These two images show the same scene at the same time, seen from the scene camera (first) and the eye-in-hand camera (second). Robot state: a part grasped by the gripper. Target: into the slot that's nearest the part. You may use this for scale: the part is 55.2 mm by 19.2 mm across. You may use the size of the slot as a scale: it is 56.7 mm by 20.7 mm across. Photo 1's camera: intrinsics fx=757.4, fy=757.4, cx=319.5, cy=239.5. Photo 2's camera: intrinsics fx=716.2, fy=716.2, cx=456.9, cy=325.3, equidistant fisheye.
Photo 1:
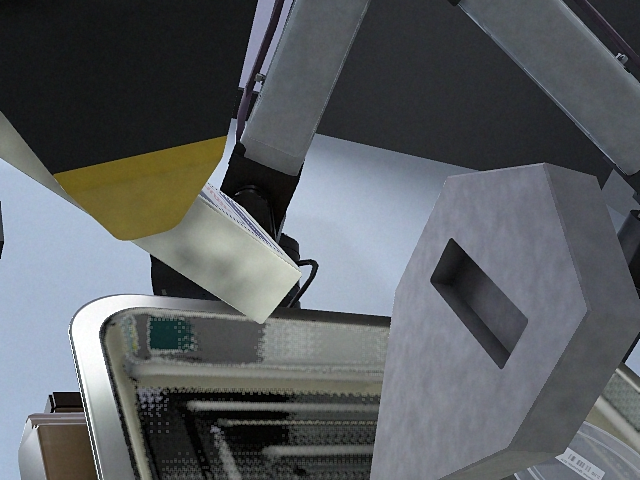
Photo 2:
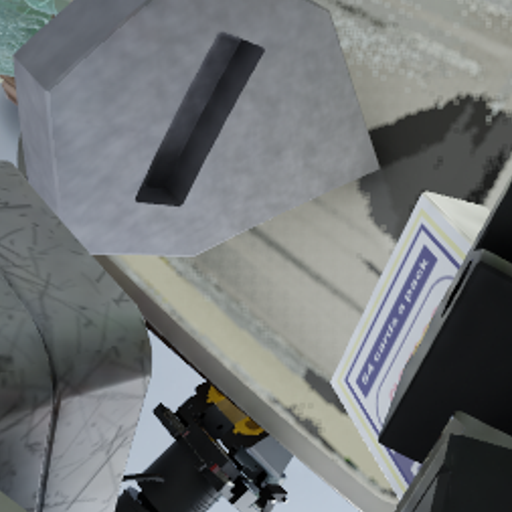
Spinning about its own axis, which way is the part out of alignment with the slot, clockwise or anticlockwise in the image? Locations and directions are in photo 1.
It's out anticlockwise.

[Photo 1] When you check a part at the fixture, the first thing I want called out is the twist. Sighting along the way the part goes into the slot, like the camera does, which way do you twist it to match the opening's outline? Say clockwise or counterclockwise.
clockwise

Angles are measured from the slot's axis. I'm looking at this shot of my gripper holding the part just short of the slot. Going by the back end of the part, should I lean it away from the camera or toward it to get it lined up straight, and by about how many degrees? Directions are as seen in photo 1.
Away from the camera, 11°

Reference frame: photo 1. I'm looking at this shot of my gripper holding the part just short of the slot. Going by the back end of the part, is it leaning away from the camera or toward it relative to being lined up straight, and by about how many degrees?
Toward the camera, 11°

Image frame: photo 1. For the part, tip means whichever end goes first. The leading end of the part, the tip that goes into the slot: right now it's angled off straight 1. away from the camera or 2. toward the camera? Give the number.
1

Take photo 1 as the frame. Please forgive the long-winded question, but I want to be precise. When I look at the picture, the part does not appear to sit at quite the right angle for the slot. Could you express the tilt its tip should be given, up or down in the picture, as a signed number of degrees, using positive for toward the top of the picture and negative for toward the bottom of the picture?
+22°

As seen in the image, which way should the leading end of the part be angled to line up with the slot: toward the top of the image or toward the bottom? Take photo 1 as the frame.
top

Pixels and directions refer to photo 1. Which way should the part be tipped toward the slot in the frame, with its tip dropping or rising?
rising
